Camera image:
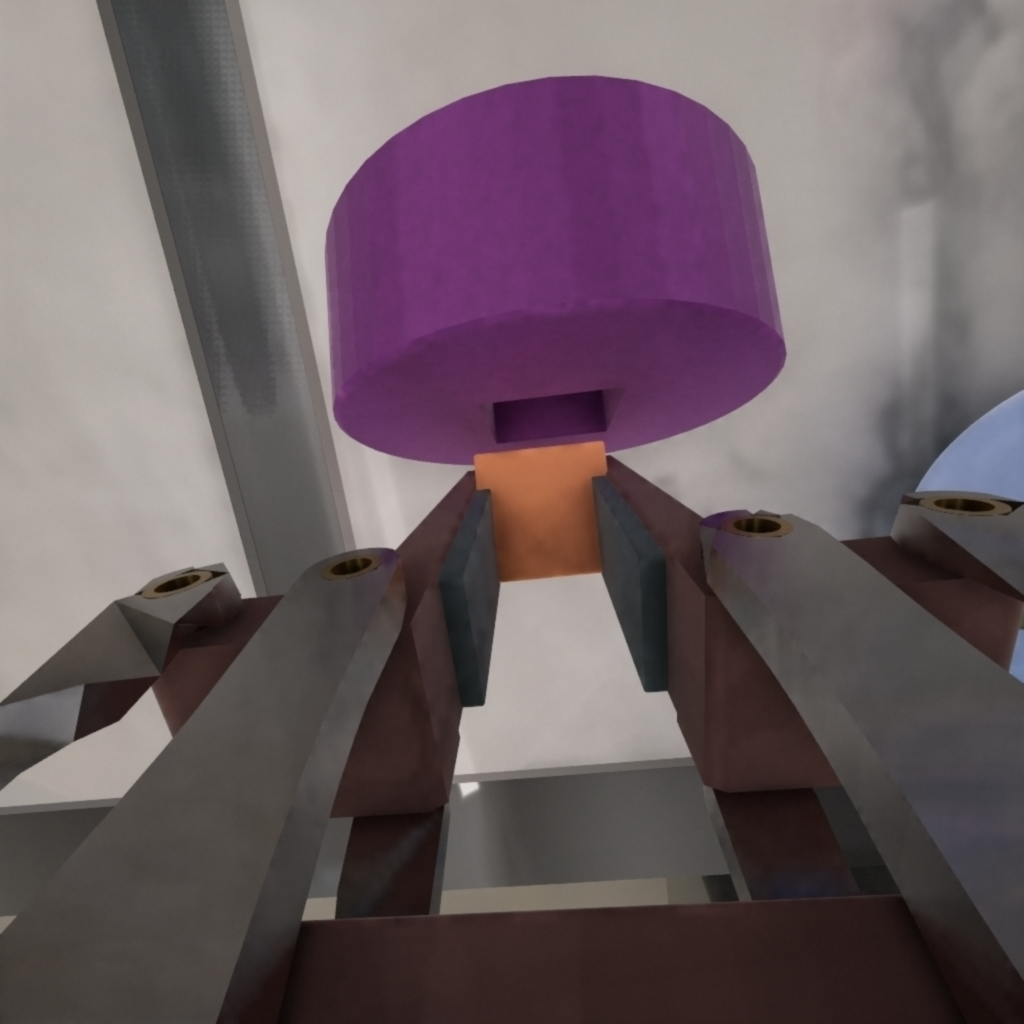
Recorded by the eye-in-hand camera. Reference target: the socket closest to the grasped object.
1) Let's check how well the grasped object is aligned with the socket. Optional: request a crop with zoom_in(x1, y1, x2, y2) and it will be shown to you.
zoom_in(300, 280, 670, 650)
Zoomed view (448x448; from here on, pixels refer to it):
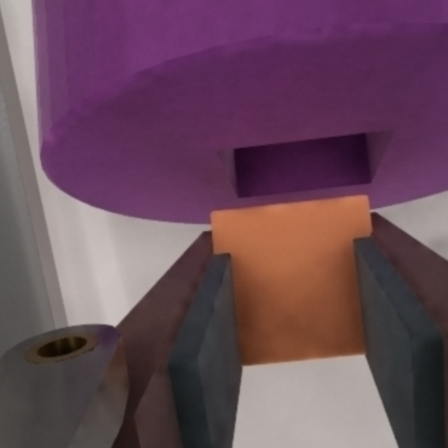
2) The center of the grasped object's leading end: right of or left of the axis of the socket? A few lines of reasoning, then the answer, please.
Leading end at (288, 220), socket at (304, 169)
Gap along the axis ≈ 8.8 mm
Pushed straight in, it lands at (283, 177)
Its miss has a component of 21.3 px left
Scale that way ≈ 5.07 px/mm
Offset = 21.3 / 5.07 = 4.2 mm
So: Left
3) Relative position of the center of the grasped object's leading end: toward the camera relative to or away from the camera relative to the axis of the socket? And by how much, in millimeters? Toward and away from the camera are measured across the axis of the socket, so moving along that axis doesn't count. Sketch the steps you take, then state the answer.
Leading end at (288, 220), socket at (304, 169)
Gap along the axis ≈ 8.8 mm
Pushed straight in, it lands at (283, 177)
Its miss has a component of 6.1 px away from the camera
Scale that way ≈ 1.49 px/mm
Offset = 6.1 / 1.49 = 4.1 mm
So: 4.1 mm away
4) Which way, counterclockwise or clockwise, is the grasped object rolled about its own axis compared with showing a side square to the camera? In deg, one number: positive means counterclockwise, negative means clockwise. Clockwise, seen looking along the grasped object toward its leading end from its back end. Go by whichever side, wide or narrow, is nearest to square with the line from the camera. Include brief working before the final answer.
Across its leading end, its midline runs from (219, 227) to (357, 212)
Square to the camera, that would run from (220, 228) to (357, 212)
So it's rolled about 2° clockwise
So: -2
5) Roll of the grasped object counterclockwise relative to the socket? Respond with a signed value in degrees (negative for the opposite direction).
-2
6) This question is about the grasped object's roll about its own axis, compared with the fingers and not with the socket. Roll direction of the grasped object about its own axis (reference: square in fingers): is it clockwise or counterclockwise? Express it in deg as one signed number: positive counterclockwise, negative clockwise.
-2
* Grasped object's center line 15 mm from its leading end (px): (295, 294)
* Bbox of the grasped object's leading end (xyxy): [209, 193, 368, 240]
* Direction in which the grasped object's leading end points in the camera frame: [-0.10, -0.99, 0.10]
